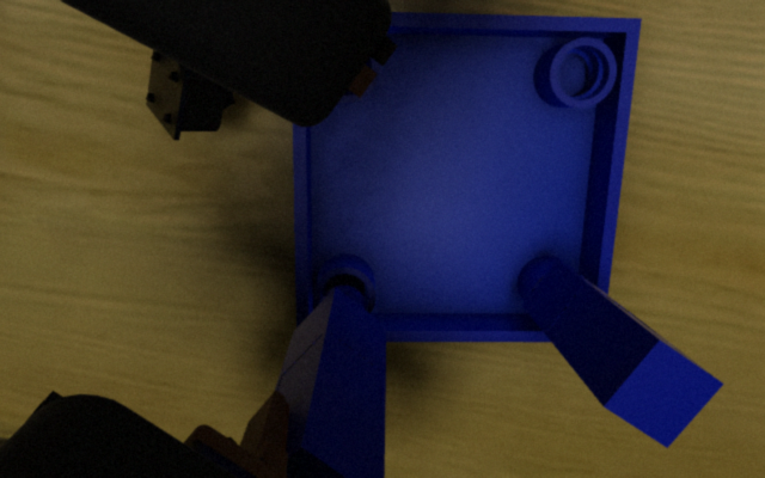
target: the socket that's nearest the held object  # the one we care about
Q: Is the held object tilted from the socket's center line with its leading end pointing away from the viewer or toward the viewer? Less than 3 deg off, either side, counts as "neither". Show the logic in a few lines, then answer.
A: Leading end at (344, 303)
50 mm back along its center line: (334, 360)
If it were straight, that would be at (340, 347)
The difference has a component of 14.5 px away from the viewer
At about 2.3 px/mm, that's 14.5 / 2.3 = 6.3 mm
Its tail end leans asin(6.3 / 50) = 7° that way, so its leading end points toward the viewer
Answer: toward
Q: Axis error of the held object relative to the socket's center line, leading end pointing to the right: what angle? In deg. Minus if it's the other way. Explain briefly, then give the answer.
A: Leading end at (344, 303)
50 mm back along its center line: (334, 360)
If it were straight, that would be at (340, 347)
The difference has a component of 5.1 px to the left
At about 2.5 px/mm, that's 5.1 / 2.5 = 2.0 mm
Its tail end leans asin(2.0 / 50) = 2° that way, so its leading end points to the right
Answer: 2
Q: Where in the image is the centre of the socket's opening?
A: (344, 296)
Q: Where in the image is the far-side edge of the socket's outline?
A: (342, 319)
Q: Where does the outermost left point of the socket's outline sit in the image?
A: (320, 295)
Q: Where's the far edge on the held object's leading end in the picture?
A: (342, 321)
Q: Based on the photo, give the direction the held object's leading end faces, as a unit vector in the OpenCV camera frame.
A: [0.01, -0.35, 0.94]
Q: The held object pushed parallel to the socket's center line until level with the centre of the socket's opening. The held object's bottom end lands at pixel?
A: (344, 296)
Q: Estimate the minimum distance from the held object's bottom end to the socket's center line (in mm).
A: 0.3 mm
